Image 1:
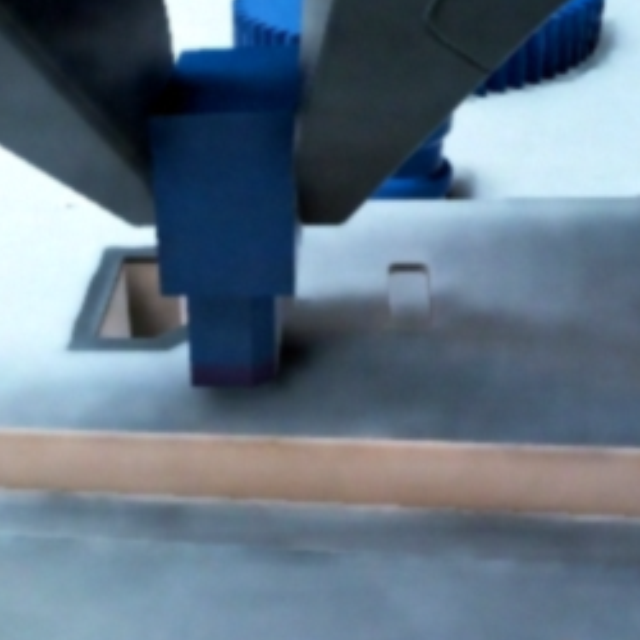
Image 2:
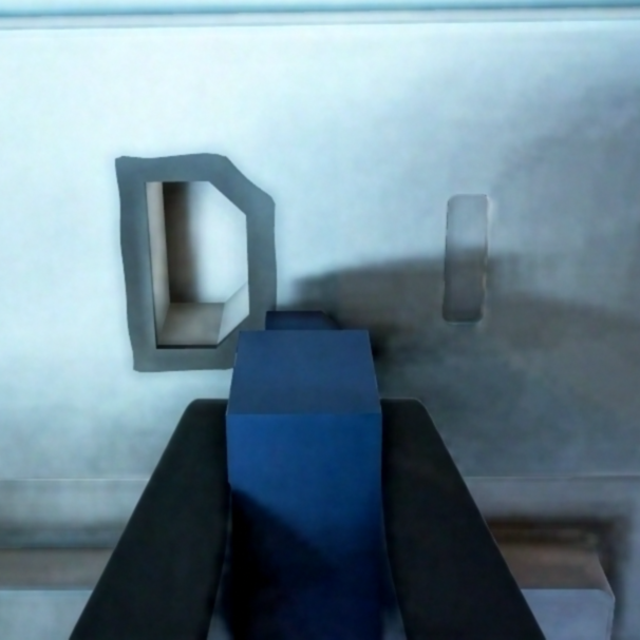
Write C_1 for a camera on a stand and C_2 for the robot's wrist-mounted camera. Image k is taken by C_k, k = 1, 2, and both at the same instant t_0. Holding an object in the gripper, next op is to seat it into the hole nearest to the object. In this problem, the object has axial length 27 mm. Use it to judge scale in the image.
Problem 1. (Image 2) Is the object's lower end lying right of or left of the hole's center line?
right

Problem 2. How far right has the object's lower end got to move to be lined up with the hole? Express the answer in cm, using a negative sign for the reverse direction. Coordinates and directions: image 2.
-1.2
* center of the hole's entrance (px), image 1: (153, 295)
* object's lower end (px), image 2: (304, 384)
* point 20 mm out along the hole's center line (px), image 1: (140, 121)
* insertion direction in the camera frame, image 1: [0.13, 0.82, 0.55]

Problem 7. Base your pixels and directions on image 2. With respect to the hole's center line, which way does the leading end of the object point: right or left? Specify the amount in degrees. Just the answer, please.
right, 0.6°

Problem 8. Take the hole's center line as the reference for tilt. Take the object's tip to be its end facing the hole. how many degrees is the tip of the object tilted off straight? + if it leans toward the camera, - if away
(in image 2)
-3.7°

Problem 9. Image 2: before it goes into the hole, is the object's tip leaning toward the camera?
no
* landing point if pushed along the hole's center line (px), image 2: (304, 377)
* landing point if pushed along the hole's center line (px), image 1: (240, 357)

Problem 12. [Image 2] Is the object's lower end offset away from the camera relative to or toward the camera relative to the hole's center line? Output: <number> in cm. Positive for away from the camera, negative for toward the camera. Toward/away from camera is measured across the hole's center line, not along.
1.1

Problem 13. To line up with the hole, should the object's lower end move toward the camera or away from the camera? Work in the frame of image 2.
toward
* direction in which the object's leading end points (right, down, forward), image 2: [0.02, -0.29, 0.96]
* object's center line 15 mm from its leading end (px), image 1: (236, 202)
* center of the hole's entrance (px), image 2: (199, 268)
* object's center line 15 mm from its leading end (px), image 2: (304, 458)
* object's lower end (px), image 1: (240, 346)

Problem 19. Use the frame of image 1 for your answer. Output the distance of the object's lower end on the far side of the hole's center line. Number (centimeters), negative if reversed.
-1.4

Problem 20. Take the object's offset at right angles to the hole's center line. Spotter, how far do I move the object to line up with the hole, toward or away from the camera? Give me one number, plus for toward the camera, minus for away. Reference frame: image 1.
-14 mm
